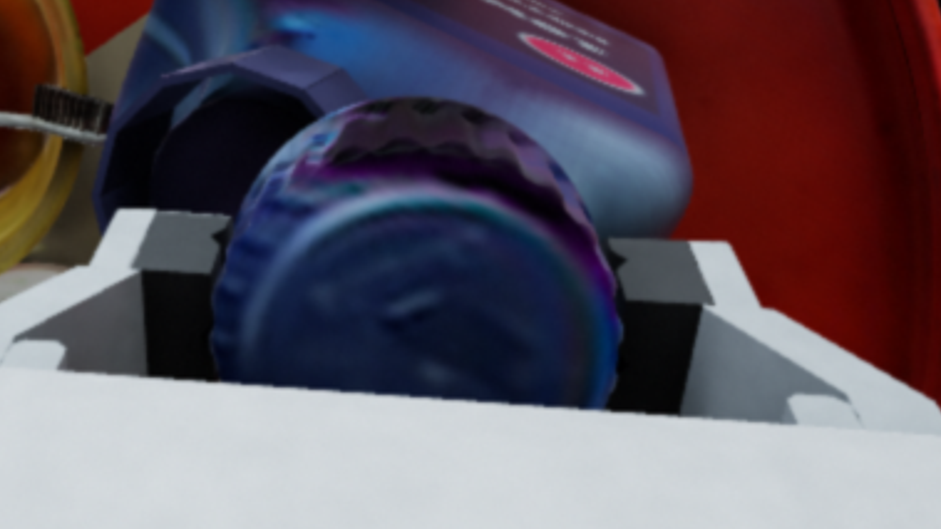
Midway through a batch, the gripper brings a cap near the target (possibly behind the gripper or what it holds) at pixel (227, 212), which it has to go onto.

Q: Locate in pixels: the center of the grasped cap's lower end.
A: (410, 276)

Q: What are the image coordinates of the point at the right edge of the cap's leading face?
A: (597, 284)

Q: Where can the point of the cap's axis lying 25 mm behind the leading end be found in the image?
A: (411, 342)

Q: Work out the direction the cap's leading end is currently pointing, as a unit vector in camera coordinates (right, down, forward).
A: [0.12, -0.23, 0.97]

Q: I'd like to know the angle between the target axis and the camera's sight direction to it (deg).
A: 24.4°

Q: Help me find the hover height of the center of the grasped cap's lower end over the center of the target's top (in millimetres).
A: 5.0 mm

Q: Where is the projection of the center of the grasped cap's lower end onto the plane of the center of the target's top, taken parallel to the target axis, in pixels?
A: (416, 266)

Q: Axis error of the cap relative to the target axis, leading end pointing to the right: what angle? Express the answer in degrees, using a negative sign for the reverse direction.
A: -10.5

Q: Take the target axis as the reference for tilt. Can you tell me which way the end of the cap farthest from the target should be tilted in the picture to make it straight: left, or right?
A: Left

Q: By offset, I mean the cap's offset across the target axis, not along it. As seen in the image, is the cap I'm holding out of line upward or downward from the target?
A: downward

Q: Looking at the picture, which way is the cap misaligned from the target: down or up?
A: Down
